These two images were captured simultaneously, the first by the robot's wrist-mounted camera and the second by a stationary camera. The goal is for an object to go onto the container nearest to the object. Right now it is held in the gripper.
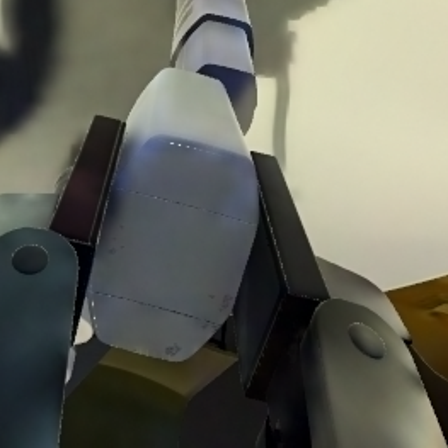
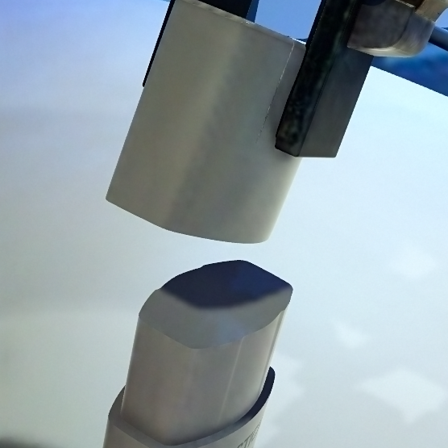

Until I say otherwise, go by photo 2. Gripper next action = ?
Swing the object's back end 7° to the left and 18° toward the viewer, pivoting on its leading end. Shift the object 10 mm to the right and 6 mm toward the viewer. Then guide it straight on.
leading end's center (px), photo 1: (173, 146)
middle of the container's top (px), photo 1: (211, 118)
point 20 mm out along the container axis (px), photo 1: (213, 166)
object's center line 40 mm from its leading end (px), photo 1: (170, 241)
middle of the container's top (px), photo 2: (221, 300)
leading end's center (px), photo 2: (194, 217)
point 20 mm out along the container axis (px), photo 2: (240, 224)
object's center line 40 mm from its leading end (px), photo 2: (259, 50)
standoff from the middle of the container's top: 16 mm
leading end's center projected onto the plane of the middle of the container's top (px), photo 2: (181, 277)
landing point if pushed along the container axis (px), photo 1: (175, 109)
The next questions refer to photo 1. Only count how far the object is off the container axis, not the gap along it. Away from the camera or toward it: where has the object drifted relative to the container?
Toward it
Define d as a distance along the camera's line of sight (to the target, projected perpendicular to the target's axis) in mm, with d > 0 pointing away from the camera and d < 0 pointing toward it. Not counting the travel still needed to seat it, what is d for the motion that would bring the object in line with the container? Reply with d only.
3
